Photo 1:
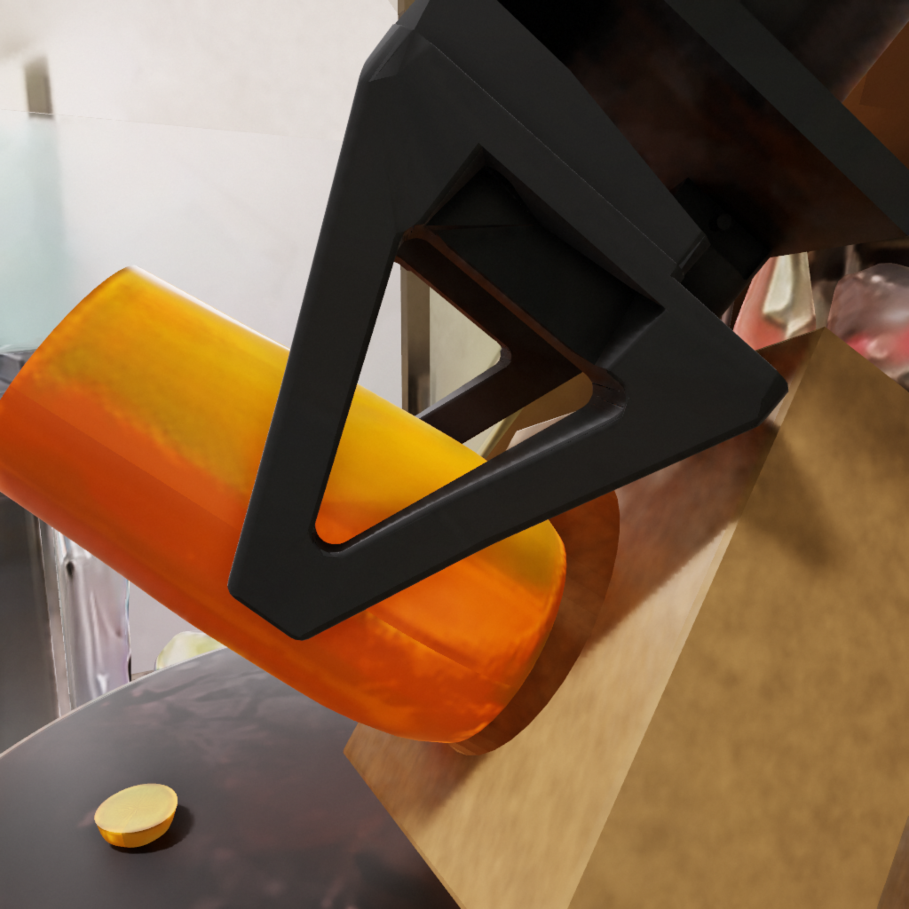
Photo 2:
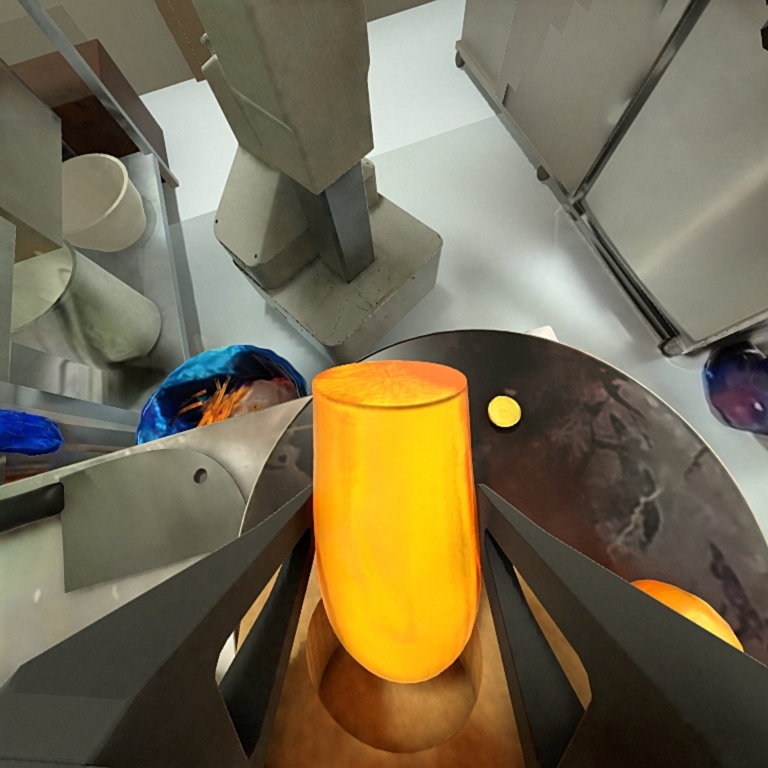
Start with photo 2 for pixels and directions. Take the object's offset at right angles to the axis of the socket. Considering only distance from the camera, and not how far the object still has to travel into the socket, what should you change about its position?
Move it closer to the camera
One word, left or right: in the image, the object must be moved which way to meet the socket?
left
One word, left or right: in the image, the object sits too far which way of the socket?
right
